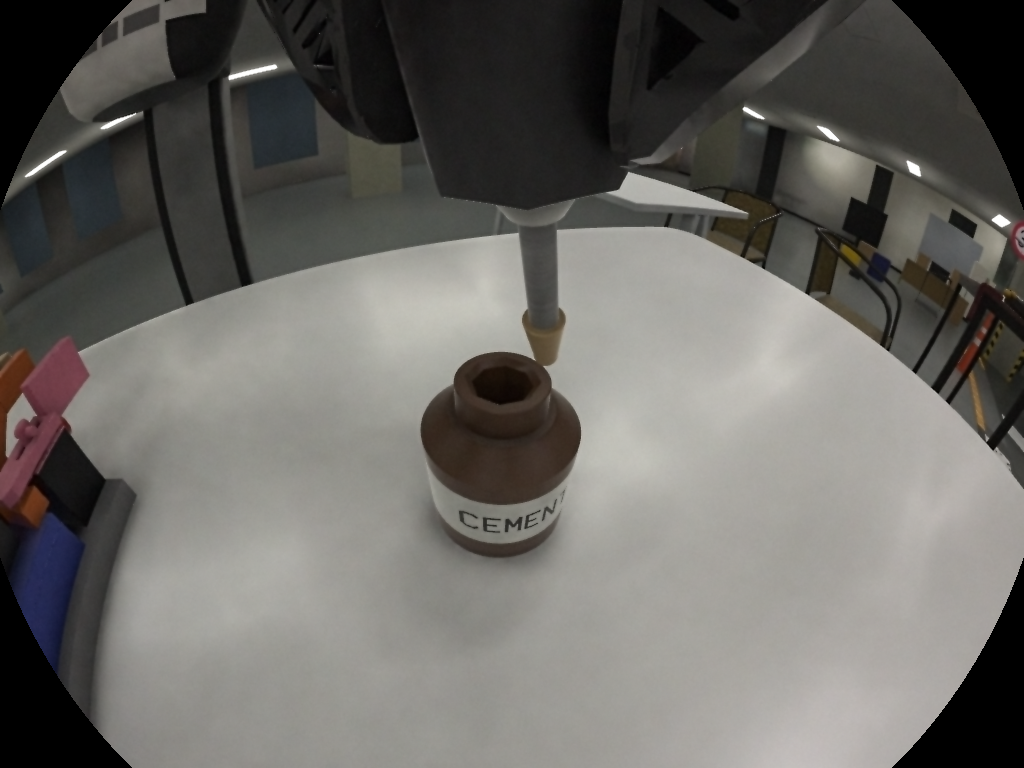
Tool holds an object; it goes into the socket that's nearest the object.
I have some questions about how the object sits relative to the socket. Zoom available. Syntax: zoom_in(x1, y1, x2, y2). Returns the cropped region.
zoom_in(350, 130, 700, 480)
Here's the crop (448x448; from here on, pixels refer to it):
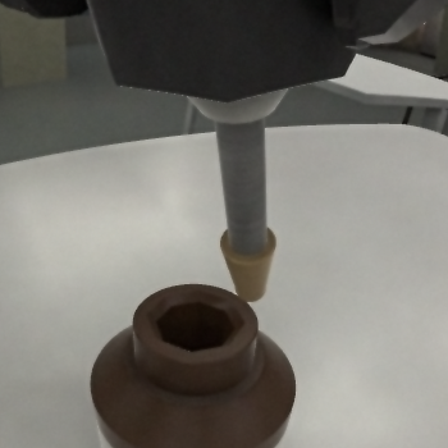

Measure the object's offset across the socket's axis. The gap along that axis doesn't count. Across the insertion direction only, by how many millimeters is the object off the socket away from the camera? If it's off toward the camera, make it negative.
-4.5 mm

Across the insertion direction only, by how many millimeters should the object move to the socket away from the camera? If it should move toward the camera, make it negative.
+4.5 mm

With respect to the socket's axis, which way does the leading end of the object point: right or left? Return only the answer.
right

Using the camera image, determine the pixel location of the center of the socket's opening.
(195, 318)

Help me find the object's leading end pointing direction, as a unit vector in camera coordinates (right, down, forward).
[0.11, 0.47, 0.87]

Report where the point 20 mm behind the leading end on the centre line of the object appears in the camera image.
(245, 206)

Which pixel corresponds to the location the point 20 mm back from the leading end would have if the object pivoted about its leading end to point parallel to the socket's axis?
(265, 173)

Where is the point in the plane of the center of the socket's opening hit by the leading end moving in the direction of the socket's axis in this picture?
(245, 339)

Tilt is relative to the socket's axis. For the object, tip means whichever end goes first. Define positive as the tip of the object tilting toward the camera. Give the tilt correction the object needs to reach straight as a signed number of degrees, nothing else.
23

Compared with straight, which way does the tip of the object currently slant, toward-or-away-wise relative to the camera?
Away from the camera

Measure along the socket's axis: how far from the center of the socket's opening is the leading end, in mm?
9.3 mm
